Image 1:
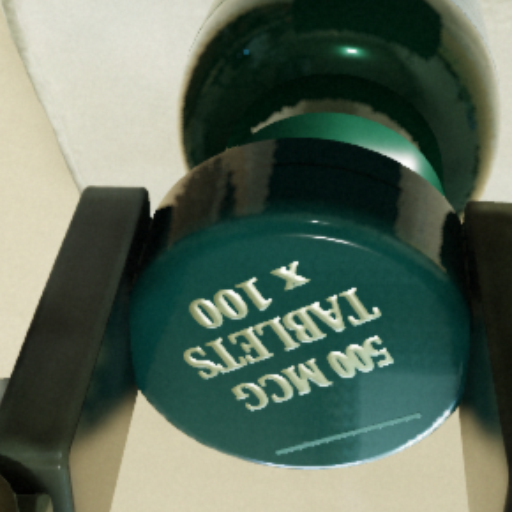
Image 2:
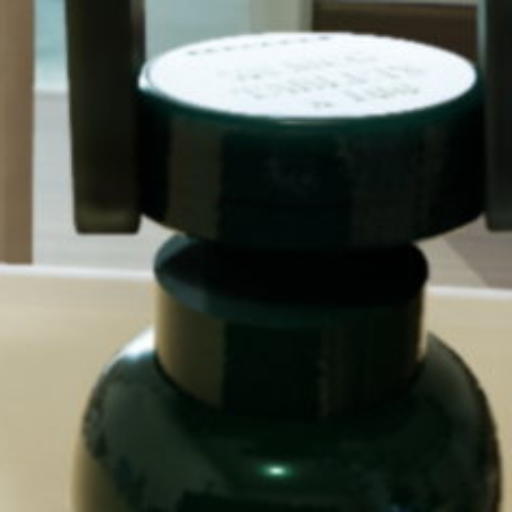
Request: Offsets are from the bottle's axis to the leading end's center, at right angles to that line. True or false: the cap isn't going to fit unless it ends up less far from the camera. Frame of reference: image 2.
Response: True
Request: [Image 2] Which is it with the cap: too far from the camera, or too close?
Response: Too far from the camera, 2 mm.
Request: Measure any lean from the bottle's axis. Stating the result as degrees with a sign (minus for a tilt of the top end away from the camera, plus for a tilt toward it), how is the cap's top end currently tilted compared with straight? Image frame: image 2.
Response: -7°
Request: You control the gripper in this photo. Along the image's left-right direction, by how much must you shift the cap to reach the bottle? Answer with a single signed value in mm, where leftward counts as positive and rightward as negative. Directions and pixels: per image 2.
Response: +2 mm
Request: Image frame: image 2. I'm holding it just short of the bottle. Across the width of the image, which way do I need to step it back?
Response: To the left.
